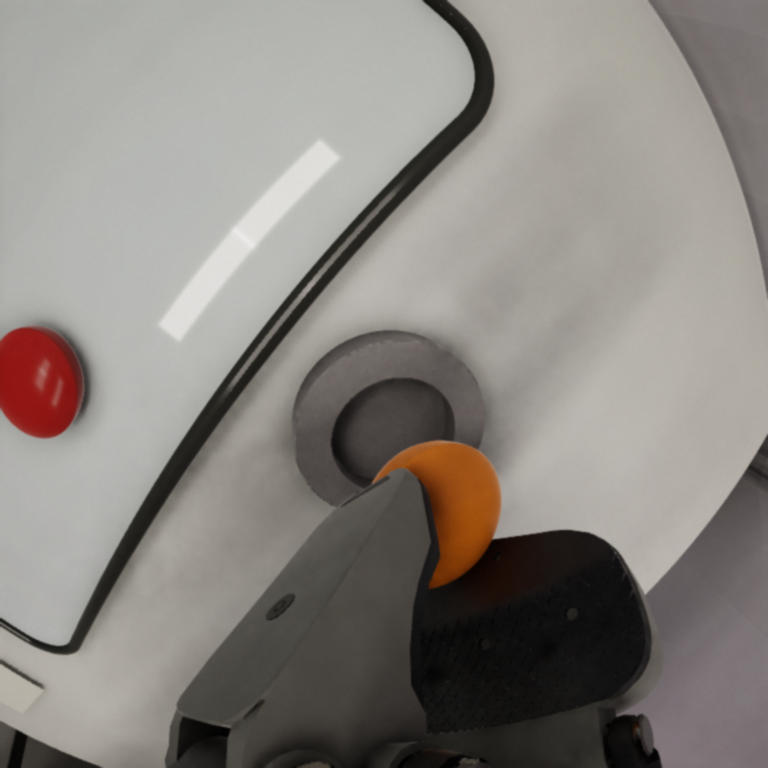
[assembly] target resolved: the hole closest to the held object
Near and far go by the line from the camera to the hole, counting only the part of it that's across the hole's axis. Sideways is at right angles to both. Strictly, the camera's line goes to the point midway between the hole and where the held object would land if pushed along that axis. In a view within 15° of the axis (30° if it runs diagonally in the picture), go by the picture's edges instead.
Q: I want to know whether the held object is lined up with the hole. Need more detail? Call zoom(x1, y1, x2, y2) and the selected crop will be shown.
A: zoom(260, 360, 540, 640)
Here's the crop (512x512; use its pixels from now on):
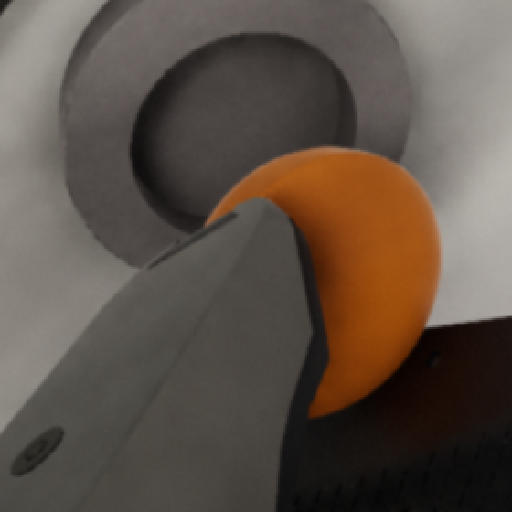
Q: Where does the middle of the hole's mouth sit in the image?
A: (248, 144)
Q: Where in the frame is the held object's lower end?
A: (302, 274)
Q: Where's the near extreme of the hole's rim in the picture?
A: (195, 49)
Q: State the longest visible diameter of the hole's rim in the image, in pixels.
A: 235
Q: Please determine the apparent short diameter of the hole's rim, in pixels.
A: 198
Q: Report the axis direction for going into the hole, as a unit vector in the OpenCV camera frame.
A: [-0.25, -0.34, 0.91]
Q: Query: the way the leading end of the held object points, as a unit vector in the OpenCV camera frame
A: [-0.46, -0.05, 0.89]
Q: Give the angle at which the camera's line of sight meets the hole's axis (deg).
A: 32
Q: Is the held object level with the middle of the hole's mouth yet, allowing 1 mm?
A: no
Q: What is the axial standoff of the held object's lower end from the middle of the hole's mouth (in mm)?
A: 28.5
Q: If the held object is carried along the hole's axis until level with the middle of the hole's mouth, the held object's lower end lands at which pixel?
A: (236, 154)
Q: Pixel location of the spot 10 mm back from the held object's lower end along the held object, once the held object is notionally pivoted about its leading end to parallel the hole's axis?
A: (334, 332)
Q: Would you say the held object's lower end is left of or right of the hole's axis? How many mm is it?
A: 2.3 mm left
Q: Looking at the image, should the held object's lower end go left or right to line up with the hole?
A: right
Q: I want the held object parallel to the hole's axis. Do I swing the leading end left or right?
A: right
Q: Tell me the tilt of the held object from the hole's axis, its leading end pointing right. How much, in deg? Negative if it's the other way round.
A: -19
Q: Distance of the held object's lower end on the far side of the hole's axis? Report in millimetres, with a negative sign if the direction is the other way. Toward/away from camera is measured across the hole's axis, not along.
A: +0.6
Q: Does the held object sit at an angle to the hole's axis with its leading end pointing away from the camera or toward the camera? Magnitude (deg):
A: 8 degrees away
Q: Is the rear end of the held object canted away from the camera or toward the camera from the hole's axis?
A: toward
